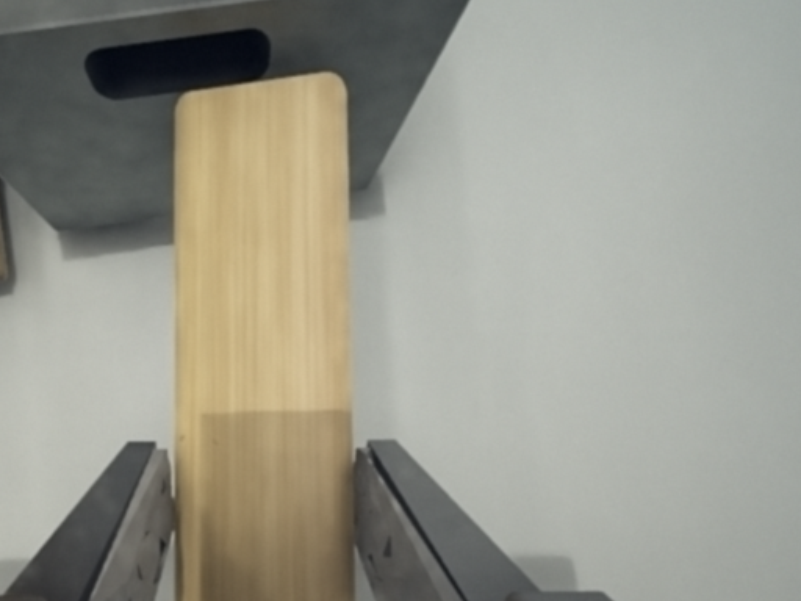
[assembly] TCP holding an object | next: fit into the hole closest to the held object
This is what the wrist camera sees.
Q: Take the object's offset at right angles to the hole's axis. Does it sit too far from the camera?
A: Yes.

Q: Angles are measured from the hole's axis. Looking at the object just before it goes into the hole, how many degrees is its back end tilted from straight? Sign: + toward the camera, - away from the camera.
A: +5°

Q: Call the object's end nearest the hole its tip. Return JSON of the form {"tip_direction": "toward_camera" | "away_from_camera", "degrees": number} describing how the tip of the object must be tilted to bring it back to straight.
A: {"tip_direction": "toward_camera", "degrees": 5}

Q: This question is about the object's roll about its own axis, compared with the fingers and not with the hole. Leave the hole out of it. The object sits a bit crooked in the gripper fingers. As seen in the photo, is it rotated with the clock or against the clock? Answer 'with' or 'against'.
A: against

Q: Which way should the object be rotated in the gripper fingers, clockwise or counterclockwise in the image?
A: Clockwise

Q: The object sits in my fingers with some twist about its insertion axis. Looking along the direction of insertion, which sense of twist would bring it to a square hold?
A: Clockwise

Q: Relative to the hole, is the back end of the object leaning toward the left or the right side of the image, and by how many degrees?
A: Toward the left side, 7 degrees

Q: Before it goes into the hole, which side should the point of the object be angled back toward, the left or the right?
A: It should be angled back toward the left.

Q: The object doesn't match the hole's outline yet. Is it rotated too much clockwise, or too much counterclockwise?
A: It's rotated too much counterclockwise.

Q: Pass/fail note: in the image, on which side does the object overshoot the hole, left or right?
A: Right

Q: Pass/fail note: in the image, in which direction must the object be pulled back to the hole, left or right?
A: Left

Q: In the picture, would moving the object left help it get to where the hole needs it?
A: Yes
